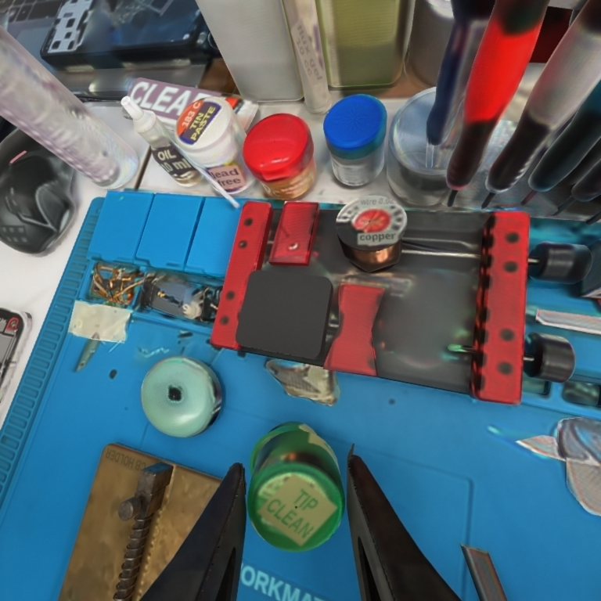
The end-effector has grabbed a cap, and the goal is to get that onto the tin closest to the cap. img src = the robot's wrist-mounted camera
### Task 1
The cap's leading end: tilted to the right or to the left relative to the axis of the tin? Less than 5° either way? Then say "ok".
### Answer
left
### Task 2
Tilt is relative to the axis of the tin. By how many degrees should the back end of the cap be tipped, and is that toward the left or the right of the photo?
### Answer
14°, toward the left.
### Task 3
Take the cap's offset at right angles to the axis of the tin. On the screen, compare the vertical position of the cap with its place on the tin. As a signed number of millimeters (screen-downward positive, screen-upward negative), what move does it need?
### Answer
+2 mm
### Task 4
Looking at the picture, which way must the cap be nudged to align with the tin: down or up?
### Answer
Down
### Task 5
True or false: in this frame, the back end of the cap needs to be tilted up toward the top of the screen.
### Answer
True
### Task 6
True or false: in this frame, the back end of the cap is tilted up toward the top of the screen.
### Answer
False
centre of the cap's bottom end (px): (296, 472)
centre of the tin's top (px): (279, 465)
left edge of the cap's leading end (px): (254, 475)
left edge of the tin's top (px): (249, 463)
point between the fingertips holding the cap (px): (296, 472)
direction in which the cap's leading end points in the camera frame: [-0.01, -0.01, 1.00]
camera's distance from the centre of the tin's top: 13.6 cm
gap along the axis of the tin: 14 mm
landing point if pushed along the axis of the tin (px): (305, 461)
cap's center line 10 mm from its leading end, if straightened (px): (288, 482)
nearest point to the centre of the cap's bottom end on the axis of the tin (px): (267, 477)
